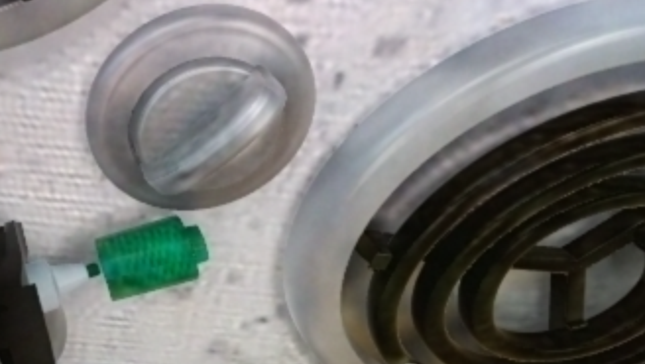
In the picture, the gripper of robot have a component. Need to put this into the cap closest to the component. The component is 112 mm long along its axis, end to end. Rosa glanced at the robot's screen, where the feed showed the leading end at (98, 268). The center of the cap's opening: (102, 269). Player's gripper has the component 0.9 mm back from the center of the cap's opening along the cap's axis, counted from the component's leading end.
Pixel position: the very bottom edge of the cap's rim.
(110, 296)
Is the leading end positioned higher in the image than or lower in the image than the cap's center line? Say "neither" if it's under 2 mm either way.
neither
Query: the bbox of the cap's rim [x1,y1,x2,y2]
[94, 244, 110, 295]
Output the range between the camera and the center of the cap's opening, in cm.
15.2 cm
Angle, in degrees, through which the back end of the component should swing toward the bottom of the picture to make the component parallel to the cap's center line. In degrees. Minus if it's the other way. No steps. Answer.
-2
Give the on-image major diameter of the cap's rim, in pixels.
54 px
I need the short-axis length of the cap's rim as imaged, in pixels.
0 px
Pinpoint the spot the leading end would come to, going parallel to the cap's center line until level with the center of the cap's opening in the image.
(101, 267)
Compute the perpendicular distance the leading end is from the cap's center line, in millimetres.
3.0 mm
